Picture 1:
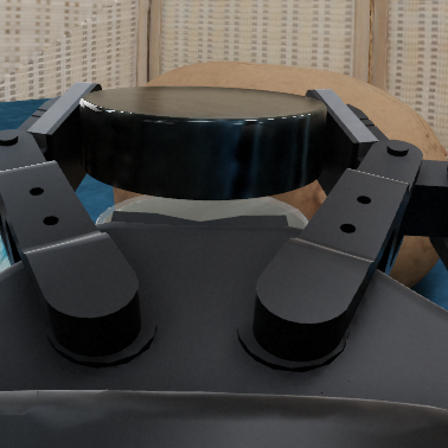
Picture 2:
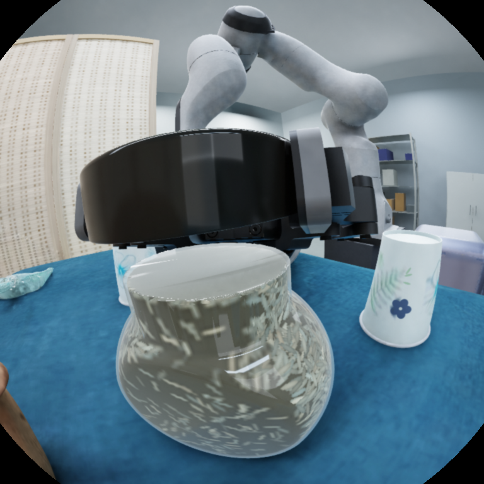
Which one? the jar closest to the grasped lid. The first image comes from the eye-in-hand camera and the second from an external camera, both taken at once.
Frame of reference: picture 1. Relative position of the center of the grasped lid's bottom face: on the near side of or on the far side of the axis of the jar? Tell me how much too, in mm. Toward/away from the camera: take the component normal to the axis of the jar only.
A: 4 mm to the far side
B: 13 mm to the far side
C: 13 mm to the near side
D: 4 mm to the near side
A
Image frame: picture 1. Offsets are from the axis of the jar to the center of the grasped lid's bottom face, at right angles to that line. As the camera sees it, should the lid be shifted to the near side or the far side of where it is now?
the near side
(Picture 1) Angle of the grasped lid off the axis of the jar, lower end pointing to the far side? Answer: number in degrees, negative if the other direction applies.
-1.0
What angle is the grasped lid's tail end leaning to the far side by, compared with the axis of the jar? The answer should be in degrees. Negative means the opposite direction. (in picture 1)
+1.0
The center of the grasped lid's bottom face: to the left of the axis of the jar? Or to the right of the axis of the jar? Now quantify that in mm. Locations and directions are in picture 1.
0 mm
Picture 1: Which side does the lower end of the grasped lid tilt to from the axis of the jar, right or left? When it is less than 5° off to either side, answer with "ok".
ok
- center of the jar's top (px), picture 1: [202, 221]
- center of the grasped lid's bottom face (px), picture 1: [201, 162]
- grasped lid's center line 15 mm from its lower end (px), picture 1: [203, 107]
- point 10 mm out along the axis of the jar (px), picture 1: [202, 186]
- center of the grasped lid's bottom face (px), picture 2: [194, 217]
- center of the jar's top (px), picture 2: [204, 260]
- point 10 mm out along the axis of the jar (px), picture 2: [201, 232]
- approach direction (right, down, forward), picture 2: [0.08, 0.97, 0.22]
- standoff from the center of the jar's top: 16 mm
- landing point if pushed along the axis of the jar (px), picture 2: [200, 264]
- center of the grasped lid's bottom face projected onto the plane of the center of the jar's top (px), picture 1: [201, 215]
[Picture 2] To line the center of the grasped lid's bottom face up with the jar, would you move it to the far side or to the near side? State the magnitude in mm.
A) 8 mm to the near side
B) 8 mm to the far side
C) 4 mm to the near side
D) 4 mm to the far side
D
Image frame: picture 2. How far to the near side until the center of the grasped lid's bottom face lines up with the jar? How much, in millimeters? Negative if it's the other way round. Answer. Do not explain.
-4
